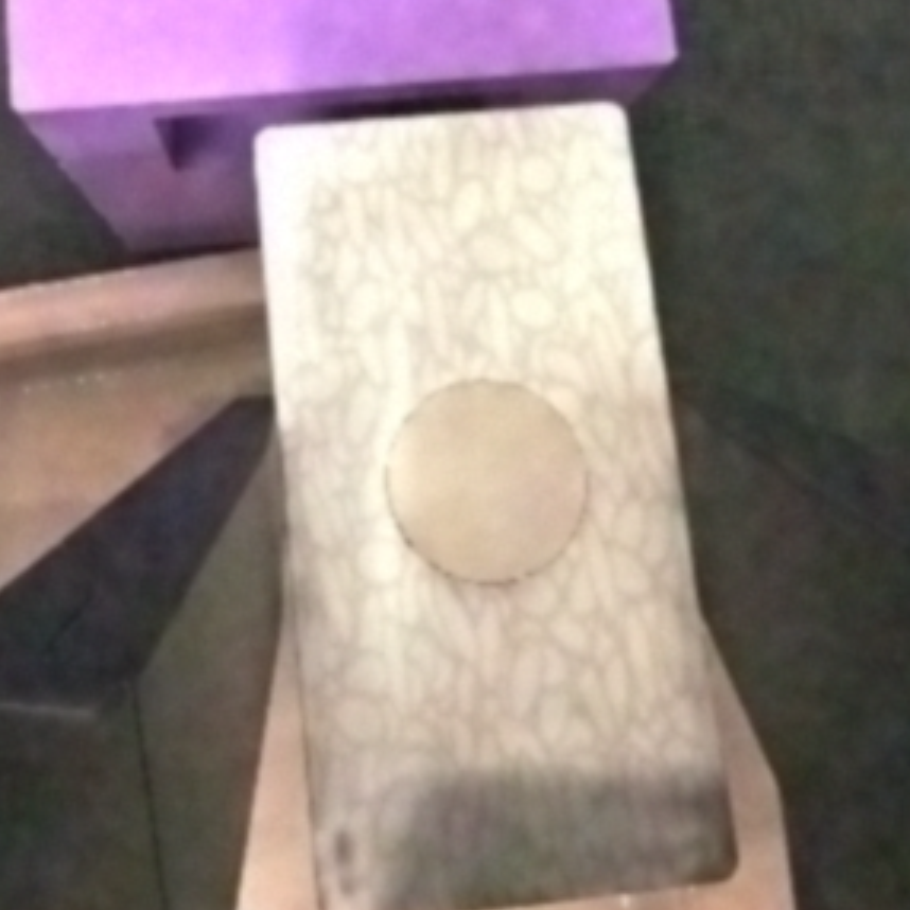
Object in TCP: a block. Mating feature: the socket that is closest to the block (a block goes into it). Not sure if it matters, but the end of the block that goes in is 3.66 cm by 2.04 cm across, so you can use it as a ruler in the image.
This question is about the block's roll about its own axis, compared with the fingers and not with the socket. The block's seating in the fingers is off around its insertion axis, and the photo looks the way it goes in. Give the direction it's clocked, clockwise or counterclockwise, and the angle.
clockwise, 4°
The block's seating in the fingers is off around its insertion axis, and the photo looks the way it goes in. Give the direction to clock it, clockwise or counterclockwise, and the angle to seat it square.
counterclockwise, 4°
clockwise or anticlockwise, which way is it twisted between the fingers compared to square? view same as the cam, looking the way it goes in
clockwise
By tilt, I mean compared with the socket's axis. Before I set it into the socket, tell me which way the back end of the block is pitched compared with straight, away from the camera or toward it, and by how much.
Toward the camera by 3°
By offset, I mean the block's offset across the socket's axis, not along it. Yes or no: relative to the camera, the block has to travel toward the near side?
No
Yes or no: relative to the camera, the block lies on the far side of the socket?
No
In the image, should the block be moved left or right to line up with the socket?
Left
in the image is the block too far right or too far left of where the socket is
too far right
